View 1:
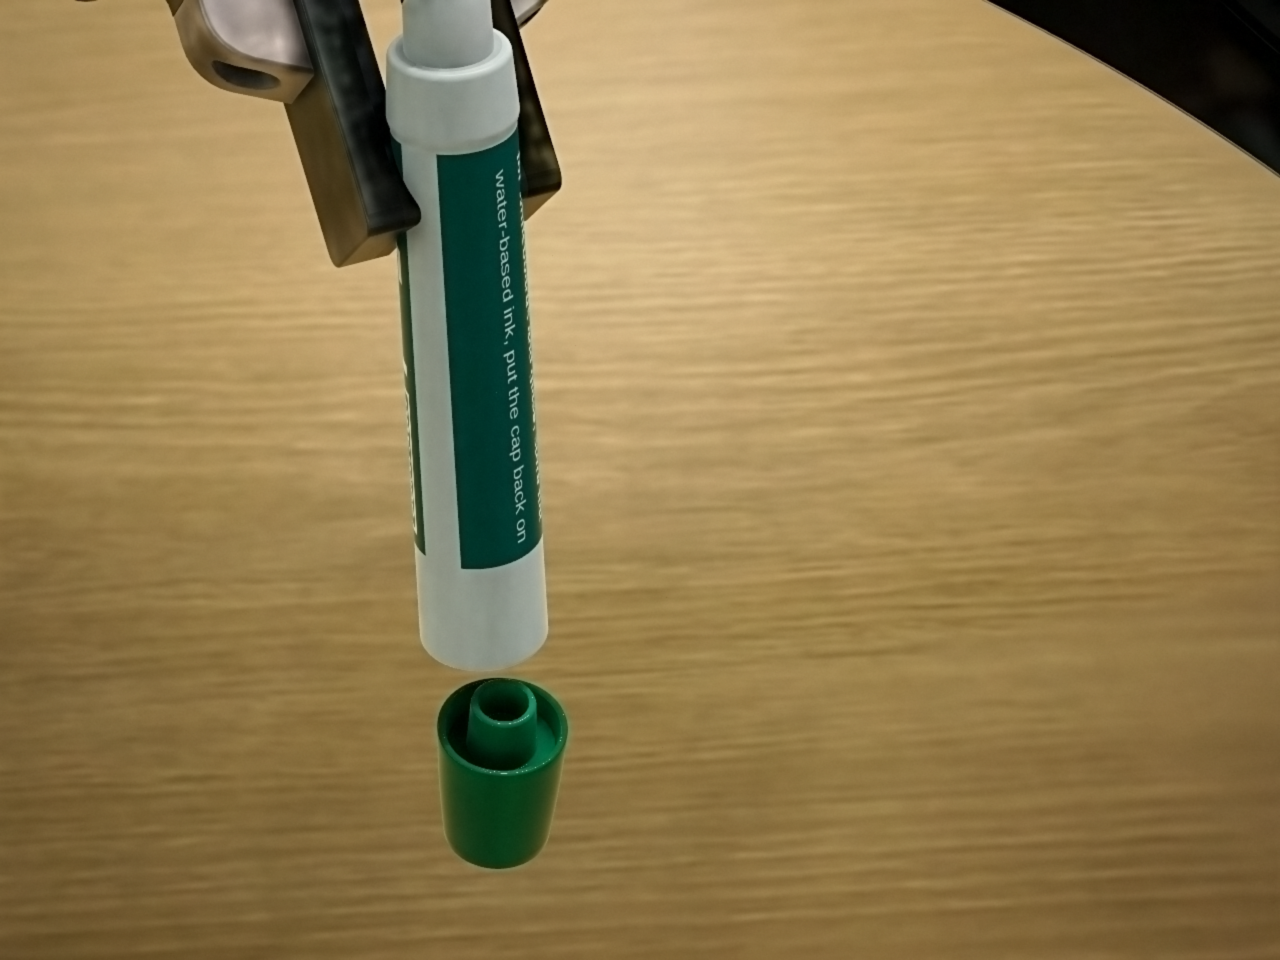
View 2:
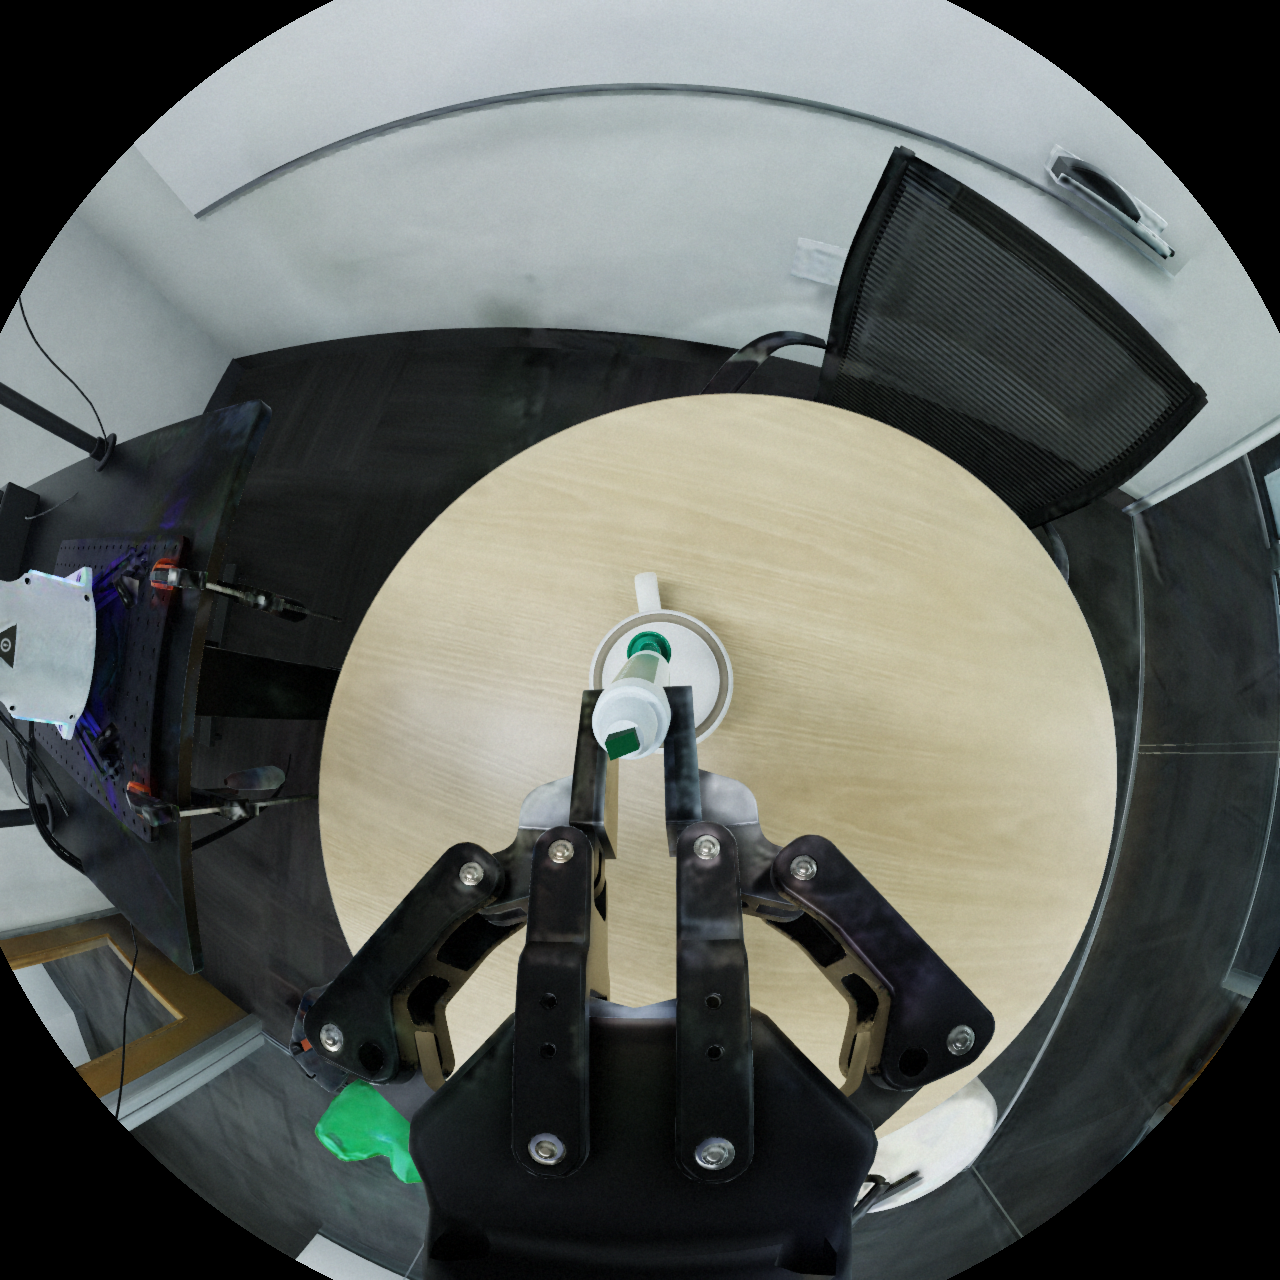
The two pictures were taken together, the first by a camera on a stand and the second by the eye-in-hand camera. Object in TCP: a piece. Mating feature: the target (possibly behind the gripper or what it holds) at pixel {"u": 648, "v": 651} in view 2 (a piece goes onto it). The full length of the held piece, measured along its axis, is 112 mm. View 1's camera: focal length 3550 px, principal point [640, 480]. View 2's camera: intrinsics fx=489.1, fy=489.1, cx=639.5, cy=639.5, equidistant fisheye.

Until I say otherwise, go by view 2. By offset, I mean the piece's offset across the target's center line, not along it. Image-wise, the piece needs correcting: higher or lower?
Higher

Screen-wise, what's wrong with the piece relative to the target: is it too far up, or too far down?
It's too far down on the screen.

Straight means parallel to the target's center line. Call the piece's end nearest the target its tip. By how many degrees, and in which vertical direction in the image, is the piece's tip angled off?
12° up

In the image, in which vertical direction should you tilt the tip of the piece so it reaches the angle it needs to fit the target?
Down

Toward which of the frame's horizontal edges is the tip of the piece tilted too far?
Toward the top edge
